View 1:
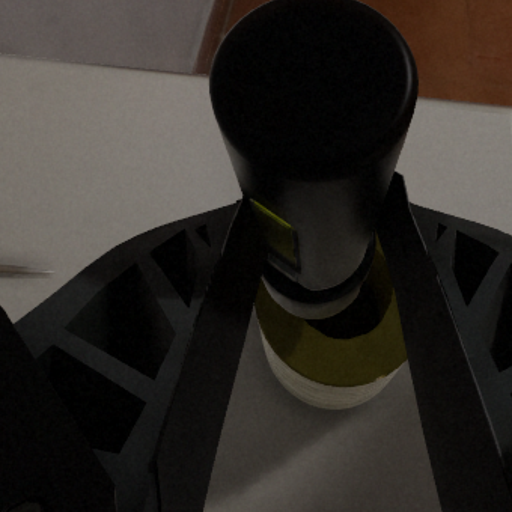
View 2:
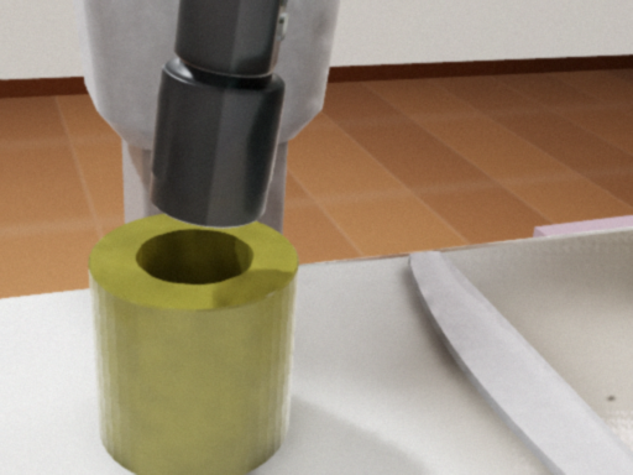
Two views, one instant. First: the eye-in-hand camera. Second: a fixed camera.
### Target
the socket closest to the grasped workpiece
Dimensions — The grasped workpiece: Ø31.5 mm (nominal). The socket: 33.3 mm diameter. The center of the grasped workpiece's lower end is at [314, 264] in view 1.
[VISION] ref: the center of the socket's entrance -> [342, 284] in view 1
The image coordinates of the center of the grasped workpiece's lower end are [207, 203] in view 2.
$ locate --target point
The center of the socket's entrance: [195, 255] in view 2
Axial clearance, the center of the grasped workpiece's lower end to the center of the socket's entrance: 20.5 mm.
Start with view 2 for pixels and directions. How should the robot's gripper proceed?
Swing the grasped workpiece's upper end 7° to the left, pivoting on its leading end. Shift the grasped workpiece 3.2 mm to the left and 9.3 mm further from the camera. Then slide it straight in.
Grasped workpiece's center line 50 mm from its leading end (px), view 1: [314, 220]
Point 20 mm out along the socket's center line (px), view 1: [346, 264]
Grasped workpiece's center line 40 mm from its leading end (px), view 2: [227, 54]
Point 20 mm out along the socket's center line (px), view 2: [195, 190]
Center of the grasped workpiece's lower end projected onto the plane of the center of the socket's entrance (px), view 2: [206, 271]
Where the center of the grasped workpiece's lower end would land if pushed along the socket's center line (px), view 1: [313, 284]

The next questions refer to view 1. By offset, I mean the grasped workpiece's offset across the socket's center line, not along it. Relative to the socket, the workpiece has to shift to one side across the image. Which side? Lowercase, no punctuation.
right

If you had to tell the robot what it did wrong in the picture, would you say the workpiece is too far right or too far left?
I'd say it's too far left.
